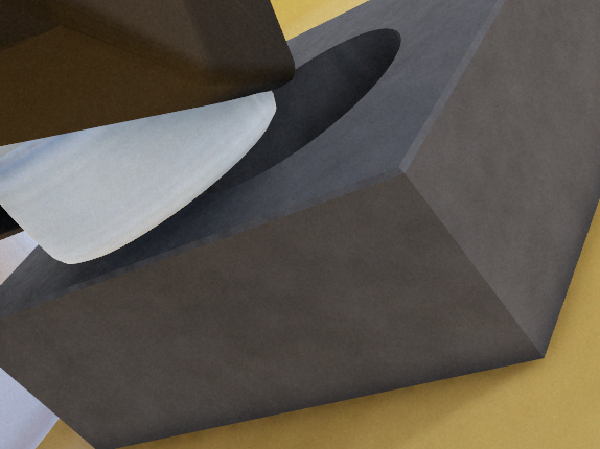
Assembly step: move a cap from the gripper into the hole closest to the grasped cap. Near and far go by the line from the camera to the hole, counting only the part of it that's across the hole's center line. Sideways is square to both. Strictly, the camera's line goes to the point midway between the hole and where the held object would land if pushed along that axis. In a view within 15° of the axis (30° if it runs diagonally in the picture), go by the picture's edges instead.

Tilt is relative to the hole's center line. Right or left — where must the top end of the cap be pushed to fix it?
It must be pushed to the left.
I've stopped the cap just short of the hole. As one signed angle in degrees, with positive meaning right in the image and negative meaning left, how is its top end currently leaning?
2°
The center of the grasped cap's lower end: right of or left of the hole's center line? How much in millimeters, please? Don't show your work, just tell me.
17.8 mm left
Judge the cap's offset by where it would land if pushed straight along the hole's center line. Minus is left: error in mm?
-17.8 mm
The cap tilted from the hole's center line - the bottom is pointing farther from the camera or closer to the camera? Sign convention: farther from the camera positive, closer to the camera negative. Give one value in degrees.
-3
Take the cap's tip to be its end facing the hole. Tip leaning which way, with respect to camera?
Toward the camera.
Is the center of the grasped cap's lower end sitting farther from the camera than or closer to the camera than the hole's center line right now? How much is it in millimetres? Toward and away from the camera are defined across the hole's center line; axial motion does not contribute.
4.1 mm closer
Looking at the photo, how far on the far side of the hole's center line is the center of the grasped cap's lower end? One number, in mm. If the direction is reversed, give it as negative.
-4.1
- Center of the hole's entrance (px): (293, 107)
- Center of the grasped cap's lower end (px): (174, 183)
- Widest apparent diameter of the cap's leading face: 269 px
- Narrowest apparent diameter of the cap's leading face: 49 px
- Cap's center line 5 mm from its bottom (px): (147, 151)
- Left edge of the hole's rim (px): (189, 189)
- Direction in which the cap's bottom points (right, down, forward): [0.51, 0.74, 0.44]
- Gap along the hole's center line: 2.7 mm
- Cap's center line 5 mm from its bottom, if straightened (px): (146, 152)
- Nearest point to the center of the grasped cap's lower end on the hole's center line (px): (280, 91)
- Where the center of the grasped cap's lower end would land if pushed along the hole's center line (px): (189, 199)
